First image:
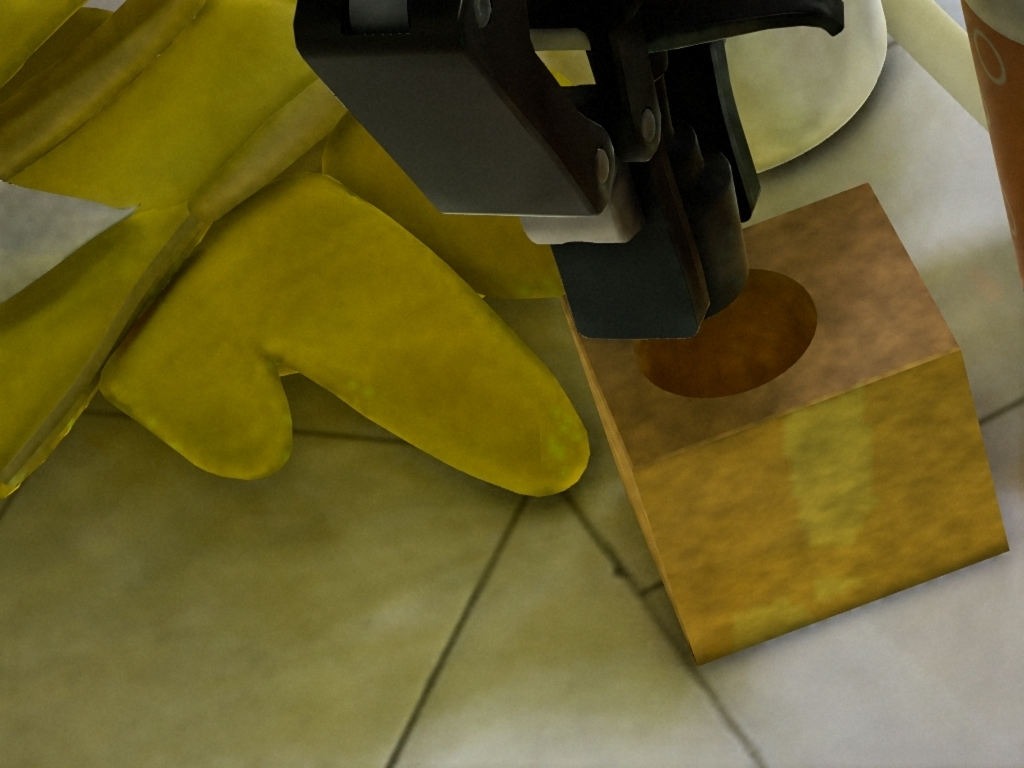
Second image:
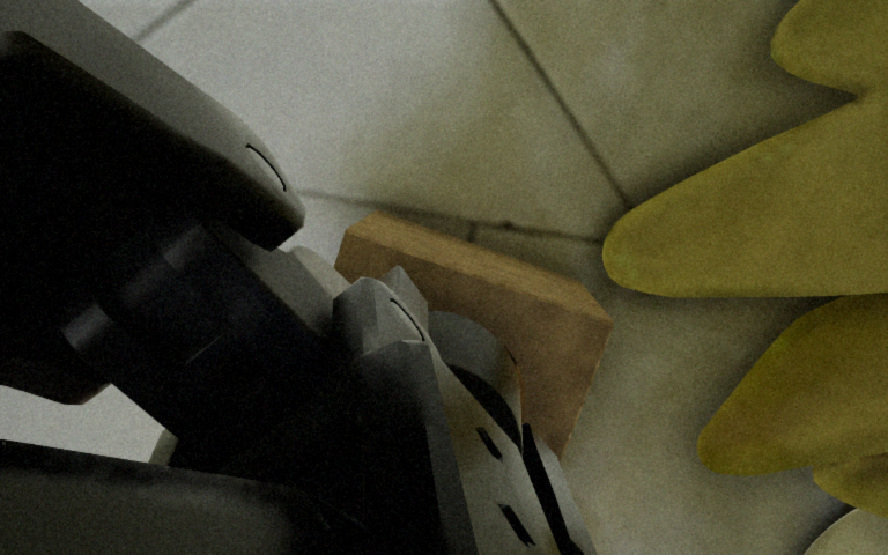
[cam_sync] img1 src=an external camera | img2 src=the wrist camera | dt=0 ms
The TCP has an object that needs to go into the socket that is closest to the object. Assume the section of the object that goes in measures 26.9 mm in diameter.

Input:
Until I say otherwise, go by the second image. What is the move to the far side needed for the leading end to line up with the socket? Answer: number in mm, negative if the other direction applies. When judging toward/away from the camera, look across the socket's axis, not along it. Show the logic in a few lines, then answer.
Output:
The second image: leading end at (433, 391), socket at (433, 401)
The first image: leading end at (670, 280), socket at (724, 332)
Let g be the gap along the axis, d the offset away from the second image's camera, and s the offset to the right in the second image
s ≈ -0.3 mm
In the second image it looks -1.5 mm out along the axis: 0.29 g + 0.96 d = -1.5
In the first image it looks 10.9 mm out along the axis: 0.76 g + 0.18 d + 0.63 s = 10.9
Solving: g = 16.1 mm, d = -6.4 mm
Answer: 6.4
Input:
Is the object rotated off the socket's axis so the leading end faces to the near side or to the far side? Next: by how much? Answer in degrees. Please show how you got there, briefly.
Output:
If it were straight, the object would be seen about 16° from end-on
It's seen about 21° from end-on
Its rear end leans 21 - 16 = 5° to the far side, so its leading end points to the near side
Answer: 5° to the near side
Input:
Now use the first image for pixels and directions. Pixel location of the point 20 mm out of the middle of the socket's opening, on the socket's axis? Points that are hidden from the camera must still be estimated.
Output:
(698, 245)
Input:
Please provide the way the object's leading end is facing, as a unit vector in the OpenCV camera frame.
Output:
[0.18, 0.75, 0.63]
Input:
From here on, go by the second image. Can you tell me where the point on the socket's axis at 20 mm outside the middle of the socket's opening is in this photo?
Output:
(428, 440)
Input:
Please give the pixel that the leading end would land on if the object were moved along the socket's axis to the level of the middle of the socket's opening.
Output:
(437, 365)
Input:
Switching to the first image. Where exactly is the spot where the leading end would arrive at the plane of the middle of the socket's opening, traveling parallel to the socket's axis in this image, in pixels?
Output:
(692, 350)
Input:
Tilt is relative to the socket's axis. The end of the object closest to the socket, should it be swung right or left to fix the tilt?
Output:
It should be swung right.
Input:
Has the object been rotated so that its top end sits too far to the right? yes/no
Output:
yes
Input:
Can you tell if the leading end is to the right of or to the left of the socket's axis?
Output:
Left
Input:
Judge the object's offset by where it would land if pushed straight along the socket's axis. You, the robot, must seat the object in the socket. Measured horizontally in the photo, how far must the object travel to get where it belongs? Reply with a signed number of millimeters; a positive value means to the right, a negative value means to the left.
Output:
+6.3 mm
